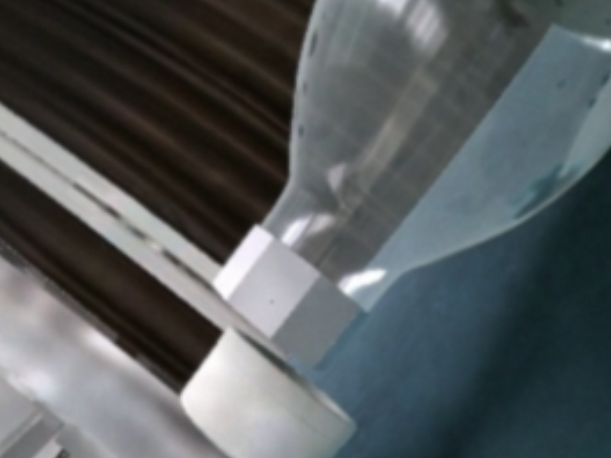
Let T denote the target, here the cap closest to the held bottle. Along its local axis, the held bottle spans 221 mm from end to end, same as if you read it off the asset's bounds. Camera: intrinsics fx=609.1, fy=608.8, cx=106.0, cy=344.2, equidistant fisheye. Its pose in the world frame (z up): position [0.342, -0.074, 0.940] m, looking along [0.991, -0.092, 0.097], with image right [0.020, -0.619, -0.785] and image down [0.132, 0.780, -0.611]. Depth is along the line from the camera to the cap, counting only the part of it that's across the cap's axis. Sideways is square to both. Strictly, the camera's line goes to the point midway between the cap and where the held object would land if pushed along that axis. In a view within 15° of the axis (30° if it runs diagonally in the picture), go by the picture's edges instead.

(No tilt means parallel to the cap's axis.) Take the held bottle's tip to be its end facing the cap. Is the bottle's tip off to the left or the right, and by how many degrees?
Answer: The left, 1.5°
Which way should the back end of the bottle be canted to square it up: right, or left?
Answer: It should be canted left.
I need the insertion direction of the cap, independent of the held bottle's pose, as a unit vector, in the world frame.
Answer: [0.30, 0.95, -0.01]
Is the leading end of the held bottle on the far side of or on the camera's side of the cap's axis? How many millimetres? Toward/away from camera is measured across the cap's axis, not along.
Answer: Can't tell exactly from this view: somewhere between 19.0 mm to the camera's side and 6.0 mm to the far side. A closer look or another angle would help.
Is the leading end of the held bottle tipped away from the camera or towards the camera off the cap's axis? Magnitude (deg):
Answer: away, 3.8°
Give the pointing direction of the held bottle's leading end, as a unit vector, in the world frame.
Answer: [0.37, 0.93, 0.01]
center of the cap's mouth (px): (295, 375)
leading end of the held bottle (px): (268, 328)
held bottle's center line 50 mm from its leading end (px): (426, 117)
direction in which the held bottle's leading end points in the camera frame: [-0.57, 0.77, 0.28]
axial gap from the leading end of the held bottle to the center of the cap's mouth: 4.2 mm
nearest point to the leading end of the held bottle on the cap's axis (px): (308, 358)
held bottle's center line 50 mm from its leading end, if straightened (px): (418, 119)
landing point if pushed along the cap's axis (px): (254, 346)
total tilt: 4.1°
